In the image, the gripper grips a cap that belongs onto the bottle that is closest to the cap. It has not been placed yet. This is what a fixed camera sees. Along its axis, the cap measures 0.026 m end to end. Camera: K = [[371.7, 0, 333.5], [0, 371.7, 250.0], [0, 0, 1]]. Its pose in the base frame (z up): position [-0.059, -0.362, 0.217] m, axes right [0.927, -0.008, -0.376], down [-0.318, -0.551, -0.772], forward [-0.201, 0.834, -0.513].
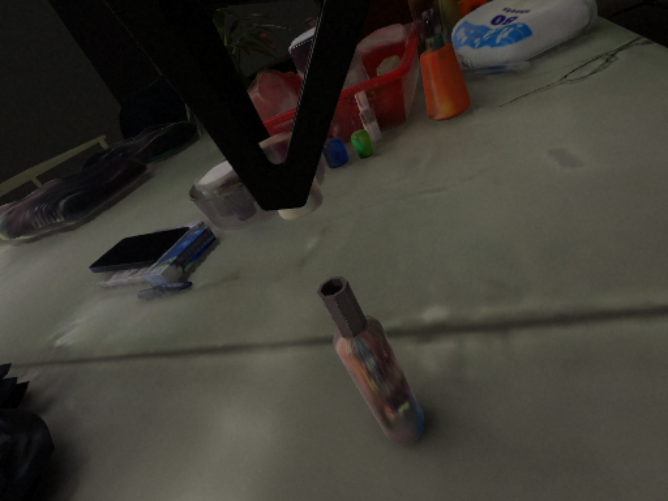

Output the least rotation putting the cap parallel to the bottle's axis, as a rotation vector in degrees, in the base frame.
[3, -2, 0]
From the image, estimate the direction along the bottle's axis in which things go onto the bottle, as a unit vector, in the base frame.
[0.00, 0.00, -1.00]
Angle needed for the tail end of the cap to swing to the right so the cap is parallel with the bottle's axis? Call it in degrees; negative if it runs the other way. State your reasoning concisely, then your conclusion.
Lower end at [302, 208]
20 mm back along its center line: [279, 157]
If it were straight, that would be at [277, 158]
The difference has a component of 2.7 px to the right
At about 3.0 px/mm, that's 2.7 / 3.0 = 0.9 mm
Its tail end leans asin(0.9 / 20) = 3° that way, so its lower end points to the left
=> -3
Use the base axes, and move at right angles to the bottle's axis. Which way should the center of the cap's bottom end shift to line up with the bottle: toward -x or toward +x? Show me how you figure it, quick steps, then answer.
Move to the right ≈ -3.7 mm, along [0.96, 0.28, 0.00]
Move away from the viewer ≈ -7.0 mm, along [-0.28, 0.96, 0.00]
x: -3.7 × 0.96 + -7.0 × -0.28 = -1.6 mm
=> -x
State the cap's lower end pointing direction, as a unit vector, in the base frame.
[-0.03, -0.05, -1.00]
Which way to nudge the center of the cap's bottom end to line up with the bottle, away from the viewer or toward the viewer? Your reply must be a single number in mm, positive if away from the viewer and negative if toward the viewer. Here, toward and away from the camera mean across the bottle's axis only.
-7.0
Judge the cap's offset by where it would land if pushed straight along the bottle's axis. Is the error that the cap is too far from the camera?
Yes
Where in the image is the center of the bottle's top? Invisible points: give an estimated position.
[332, 286]
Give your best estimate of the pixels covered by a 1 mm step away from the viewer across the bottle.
1.5
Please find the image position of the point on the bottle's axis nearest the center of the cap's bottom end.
[297, 220]
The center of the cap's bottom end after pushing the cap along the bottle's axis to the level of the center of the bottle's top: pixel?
[335, 273]
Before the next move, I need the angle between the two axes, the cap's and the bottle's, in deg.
3°
